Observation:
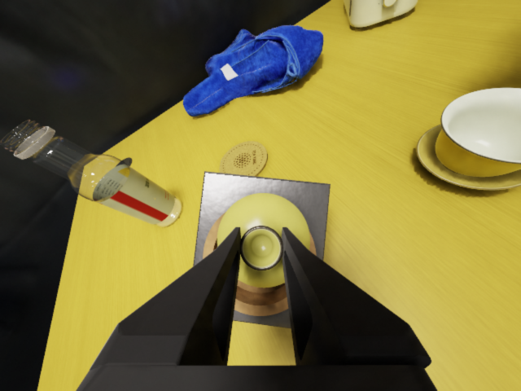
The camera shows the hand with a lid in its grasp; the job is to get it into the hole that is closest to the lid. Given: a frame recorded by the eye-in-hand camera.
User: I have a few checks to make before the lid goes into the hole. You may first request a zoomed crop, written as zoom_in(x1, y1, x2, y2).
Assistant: zoom_in(120, 120, 380, 380)
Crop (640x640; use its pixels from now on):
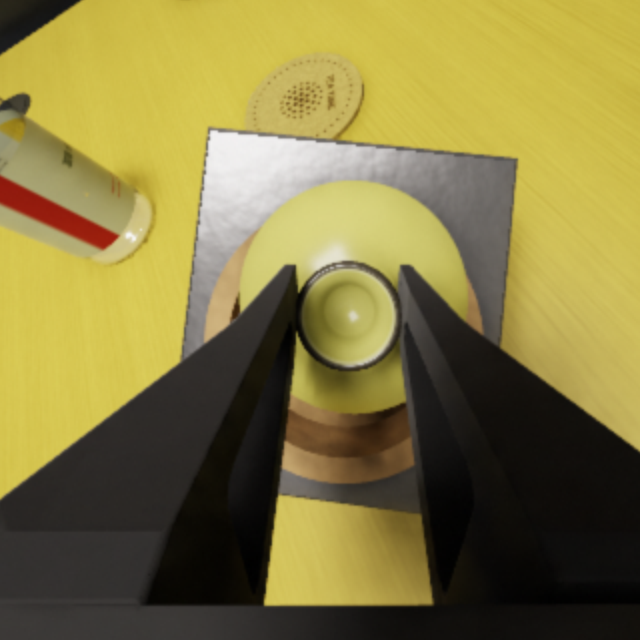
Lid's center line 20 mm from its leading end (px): [349, 306]
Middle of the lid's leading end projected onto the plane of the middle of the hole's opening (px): [352, 292]
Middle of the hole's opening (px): [342, 339]
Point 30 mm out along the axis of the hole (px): [336, 375]
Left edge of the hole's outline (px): [228, 338]
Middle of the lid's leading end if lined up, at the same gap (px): [342, 341]
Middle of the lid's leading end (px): [352, 293]
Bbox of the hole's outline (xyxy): [229, 225, 457, 457]
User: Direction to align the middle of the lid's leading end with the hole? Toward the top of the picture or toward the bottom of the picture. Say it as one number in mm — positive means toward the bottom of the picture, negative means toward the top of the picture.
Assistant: 15.7
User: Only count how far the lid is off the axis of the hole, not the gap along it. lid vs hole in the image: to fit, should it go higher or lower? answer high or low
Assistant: low
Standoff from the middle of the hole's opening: 1.4 mm
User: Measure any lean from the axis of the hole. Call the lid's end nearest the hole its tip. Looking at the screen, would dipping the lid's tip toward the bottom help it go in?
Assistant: No
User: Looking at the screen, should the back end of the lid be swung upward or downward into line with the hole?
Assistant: downward
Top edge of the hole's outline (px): [342, 224]
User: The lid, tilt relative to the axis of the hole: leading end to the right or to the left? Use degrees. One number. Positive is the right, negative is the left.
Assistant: 1
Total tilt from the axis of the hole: 2°
